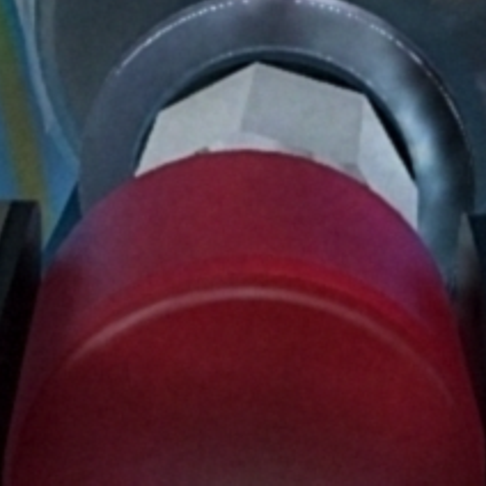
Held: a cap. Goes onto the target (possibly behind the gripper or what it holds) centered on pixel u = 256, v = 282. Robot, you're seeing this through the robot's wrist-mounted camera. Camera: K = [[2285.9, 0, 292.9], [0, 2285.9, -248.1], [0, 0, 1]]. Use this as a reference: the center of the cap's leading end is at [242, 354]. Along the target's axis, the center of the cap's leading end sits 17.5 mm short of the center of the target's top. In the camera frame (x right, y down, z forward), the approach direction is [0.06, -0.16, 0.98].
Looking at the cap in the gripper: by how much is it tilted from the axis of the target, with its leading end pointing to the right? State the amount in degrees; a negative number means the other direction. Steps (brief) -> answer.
Leading end at [242, 354]
10 mm back along its center line: [244, 420]
If it were straight, that would be at [229, 419]
The difference has a component of 14.5 px to the right
At about 15.5 px/mm, that's 14.5 / 15.5 = 0.9 mm
Its rear end leans asin(0.9 / 10) = 5° that way, so its leading end points to the left
=> -5
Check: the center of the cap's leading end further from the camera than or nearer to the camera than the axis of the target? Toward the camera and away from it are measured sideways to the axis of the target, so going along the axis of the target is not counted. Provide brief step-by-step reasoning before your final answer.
Leading end at [242, 354], target at [256, 282]
Gap along the axis ≈ 17.5 mm
Pushed straight on, it lands at [261, 258]
Its miss has a component of 24.6 px nearer to the camera
Scale that way ≈ 12.38 px/mm
Offset = 24.6 / 12.38 = 2.0 mm
=> Nearer
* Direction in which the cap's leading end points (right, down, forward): [-0.03, -0.16, 0.99]
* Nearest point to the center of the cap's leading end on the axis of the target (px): [237, 381]
